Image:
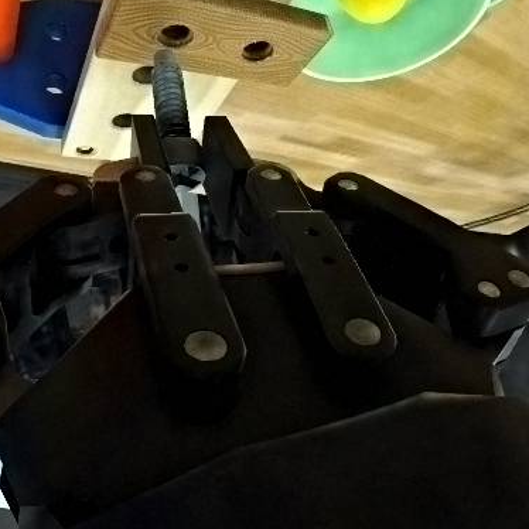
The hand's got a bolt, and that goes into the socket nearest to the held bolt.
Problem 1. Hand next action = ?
Swing the bolt's back end 6° away from the viewer, pivoting on its leading end. Shift the bolt 5.1 mm to the right and 2.1 mm away from the viewer. Then push it straight in.
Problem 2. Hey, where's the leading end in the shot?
[164, 56]
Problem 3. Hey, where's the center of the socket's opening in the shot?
[175, 36]
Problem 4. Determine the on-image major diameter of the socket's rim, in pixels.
35
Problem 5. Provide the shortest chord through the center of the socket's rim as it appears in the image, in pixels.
22
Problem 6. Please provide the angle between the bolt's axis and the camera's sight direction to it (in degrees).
46
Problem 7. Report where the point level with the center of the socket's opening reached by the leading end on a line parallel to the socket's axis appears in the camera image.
[161, 35]
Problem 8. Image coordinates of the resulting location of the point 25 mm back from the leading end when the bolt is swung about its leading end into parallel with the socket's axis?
[170, 114]
